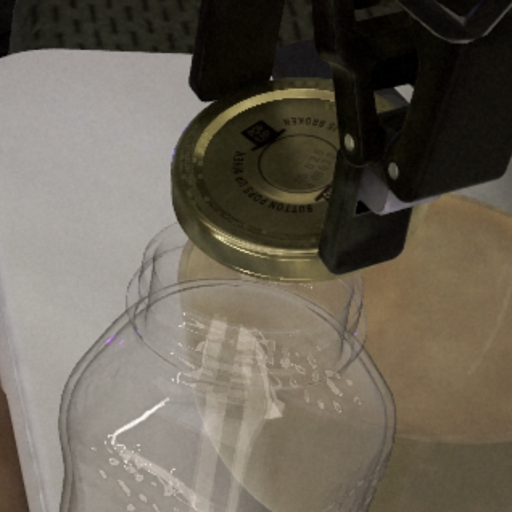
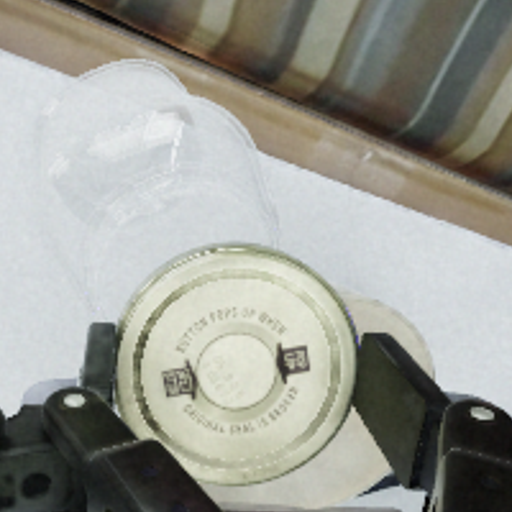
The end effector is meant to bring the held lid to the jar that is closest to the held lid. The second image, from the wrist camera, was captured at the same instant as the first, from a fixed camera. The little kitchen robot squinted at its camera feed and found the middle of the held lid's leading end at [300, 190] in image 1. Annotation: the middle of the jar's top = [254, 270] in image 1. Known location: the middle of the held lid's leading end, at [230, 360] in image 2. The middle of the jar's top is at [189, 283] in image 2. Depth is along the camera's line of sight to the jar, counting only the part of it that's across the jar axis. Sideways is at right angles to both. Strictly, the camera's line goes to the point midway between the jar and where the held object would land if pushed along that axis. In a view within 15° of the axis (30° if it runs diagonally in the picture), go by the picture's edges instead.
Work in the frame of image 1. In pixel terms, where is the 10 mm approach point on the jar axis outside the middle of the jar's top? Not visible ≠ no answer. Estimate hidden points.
[260, 237]
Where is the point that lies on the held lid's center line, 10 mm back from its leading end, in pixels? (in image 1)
[300, 162]
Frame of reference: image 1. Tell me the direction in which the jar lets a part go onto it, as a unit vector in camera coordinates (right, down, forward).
[-0.13, 0.83, 0.54]
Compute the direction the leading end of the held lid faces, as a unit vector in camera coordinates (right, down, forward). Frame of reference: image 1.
[0.05, 0.68, 0.73]
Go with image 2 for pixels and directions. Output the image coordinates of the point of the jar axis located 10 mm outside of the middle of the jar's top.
[197, 299]
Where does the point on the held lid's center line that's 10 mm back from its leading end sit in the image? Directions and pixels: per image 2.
[236, 372]
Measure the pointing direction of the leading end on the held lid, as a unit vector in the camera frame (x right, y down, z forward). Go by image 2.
[-0.01, -0.18, 0.98]
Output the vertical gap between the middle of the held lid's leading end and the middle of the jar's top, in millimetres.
15.5
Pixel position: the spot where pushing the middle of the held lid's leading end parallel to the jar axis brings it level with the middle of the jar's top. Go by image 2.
[215, 332]
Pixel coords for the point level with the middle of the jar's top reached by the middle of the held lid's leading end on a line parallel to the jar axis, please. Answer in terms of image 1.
[291, 240]
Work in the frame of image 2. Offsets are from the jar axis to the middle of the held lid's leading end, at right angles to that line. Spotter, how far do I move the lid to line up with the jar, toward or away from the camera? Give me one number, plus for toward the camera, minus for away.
+19.3 mm
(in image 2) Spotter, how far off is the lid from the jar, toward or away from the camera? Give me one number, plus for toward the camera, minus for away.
-19.3 mm
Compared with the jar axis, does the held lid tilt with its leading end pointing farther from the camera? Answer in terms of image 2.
Yes
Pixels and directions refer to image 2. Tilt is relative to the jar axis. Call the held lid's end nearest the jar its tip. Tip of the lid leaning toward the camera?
No
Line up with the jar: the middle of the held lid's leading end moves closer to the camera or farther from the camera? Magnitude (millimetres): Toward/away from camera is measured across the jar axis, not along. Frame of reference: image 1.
17.6 mm closer
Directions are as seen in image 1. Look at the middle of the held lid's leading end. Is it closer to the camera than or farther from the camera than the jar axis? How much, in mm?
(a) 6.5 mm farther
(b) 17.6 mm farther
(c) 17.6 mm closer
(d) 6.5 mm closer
b
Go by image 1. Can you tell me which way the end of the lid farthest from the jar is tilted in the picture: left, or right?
Left
